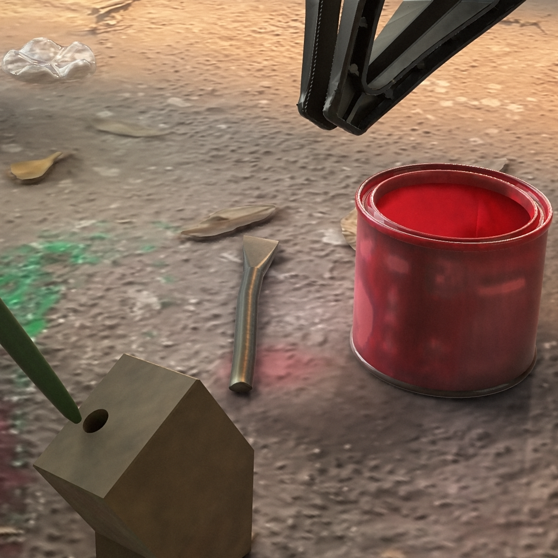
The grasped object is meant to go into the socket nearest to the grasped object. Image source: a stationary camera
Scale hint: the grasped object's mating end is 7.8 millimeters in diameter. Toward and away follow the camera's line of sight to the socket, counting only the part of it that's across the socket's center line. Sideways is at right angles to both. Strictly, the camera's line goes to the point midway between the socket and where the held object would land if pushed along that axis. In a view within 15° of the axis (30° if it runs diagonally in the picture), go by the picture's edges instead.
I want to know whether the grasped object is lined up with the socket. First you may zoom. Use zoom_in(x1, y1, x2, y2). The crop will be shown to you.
zoom_in(30, 370, 140, 480)
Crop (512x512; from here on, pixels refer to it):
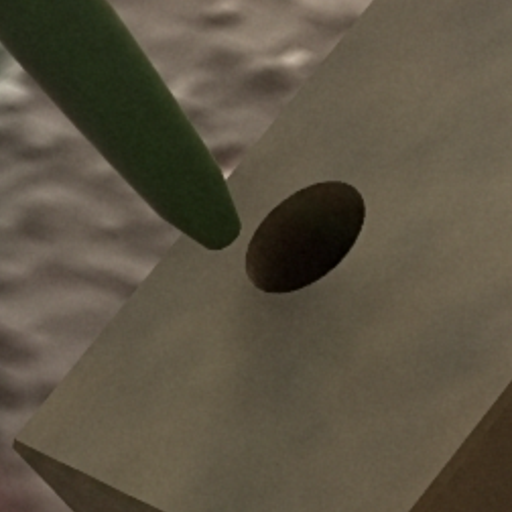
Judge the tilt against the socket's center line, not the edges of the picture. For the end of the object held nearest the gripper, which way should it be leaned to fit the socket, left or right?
left
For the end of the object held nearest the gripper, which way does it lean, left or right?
right
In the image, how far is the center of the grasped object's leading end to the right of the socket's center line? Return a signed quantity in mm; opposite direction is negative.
-4
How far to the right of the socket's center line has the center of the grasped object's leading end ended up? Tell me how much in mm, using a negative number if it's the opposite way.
-4
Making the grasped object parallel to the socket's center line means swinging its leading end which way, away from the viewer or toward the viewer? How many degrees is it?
Toward, 6°
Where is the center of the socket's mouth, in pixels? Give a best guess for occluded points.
[304, 236]
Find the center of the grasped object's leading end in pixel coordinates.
[221, 232]
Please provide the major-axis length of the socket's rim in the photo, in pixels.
141 px
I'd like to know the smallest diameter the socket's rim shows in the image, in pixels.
84 px
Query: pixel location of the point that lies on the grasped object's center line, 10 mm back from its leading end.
[154, 146]
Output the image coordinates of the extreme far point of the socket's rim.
[276, 205]
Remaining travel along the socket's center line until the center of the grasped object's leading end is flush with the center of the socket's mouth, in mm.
4 mm
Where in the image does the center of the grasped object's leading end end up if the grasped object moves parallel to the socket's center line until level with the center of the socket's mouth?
[250, 265]
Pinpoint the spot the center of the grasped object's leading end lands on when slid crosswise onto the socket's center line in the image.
[276, 204]
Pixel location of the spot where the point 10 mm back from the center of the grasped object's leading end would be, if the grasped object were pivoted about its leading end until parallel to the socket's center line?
[142, 144]
